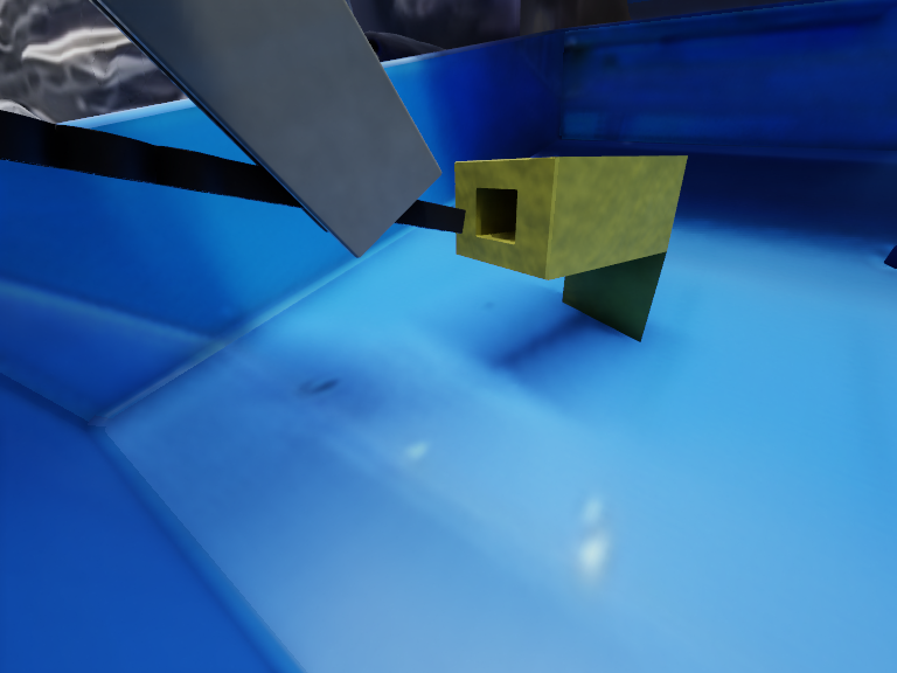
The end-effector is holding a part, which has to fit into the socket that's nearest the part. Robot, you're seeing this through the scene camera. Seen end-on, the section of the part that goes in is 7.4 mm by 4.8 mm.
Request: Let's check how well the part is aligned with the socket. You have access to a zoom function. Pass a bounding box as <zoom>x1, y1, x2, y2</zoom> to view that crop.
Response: <zoom>360, 100, 550, 290</zoom>
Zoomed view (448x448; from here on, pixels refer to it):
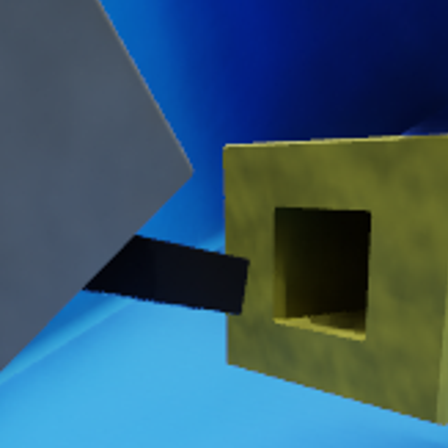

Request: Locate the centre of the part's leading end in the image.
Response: [221, 285]

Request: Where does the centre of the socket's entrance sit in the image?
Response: [318, 271]

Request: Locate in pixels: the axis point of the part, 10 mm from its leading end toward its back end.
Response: [126, 267]

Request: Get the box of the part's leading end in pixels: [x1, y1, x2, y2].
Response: [195, 256, 249, 315]

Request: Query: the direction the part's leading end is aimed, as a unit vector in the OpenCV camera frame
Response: [0.81, -0.03, 0.59]

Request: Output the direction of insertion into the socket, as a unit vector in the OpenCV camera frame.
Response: [0.83, -0.25, 0.50]

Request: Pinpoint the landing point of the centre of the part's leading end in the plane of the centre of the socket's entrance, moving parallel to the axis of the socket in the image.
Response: [272, 279]

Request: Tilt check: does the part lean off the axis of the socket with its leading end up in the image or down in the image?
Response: Down

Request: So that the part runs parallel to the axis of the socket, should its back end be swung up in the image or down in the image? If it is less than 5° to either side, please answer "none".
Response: Down

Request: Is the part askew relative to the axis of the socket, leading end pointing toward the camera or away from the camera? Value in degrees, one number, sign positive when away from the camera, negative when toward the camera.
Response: 2

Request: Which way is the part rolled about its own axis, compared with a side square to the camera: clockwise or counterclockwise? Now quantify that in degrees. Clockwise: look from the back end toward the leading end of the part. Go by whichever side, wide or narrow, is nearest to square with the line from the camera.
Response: Counterclockwise, 3°

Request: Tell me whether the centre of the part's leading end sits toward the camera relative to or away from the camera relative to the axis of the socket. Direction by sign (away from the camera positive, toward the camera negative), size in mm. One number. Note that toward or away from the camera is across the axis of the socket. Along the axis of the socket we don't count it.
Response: 6.7

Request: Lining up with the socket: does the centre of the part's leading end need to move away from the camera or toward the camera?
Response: Toward
